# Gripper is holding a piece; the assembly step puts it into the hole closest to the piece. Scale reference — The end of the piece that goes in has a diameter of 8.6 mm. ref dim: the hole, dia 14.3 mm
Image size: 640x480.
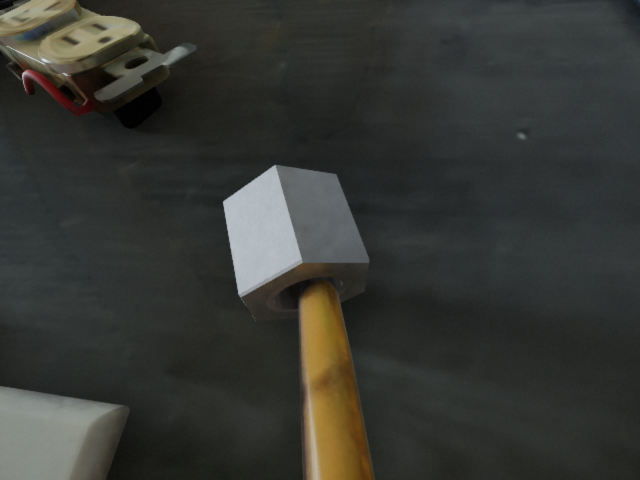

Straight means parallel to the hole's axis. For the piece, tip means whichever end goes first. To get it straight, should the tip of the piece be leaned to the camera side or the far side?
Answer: Lean it 18° to the camera side.
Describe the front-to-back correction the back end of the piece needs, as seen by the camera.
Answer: Leaning away from the camera
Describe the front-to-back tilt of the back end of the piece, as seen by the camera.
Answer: Leaning toward the camera
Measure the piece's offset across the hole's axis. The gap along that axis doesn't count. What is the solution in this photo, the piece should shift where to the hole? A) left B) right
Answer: A
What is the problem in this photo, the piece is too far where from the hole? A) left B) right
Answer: B
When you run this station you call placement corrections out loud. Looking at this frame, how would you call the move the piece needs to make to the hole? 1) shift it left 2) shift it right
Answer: 1
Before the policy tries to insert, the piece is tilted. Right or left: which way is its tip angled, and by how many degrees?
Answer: Right, 8 degrees
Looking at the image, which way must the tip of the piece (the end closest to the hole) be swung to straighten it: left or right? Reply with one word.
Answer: left
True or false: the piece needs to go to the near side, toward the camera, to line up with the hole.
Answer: False
